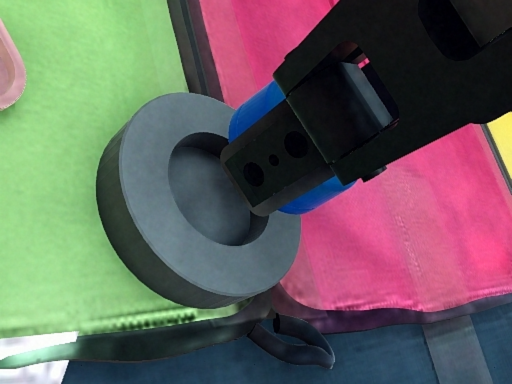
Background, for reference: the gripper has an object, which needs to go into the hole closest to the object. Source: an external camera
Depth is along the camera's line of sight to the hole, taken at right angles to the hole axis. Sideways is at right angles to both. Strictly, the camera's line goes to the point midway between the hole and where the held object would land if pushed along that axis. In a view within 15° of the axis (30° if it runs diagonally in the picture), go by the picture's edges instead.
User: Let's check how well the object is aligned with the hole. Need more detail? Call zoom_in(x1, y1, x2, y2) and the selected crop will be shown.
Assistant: zoom_in(120, 40, 370, 290)
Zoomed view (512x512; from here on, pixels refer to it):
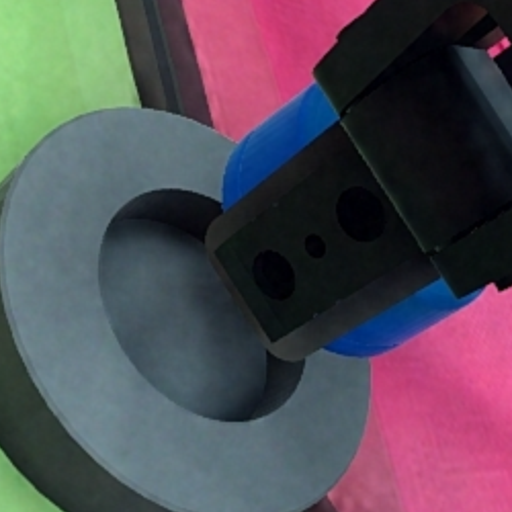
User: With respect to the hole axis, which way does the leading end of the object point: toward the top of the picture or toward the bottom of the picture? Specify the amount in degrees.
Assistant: 0°
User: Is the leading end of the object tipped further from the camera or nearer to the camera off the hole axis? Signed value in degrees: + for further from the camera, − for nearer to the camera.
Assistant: 0
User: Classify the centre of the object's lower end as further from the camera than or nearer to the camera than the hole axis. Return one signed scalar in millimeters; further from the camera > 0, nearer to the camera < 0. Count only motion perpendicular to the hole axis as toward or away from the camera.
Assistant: 4
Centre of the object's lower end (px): [322, 241]
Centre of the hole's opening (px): [209, 301]
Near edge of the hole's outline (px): [127, 356]
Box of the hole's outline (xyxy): [98, 188, 306, 422]
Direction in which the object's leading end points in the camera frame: [-0.62, 0.40, 0.67]
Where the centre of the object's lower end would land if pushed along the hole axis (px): [229, 303]
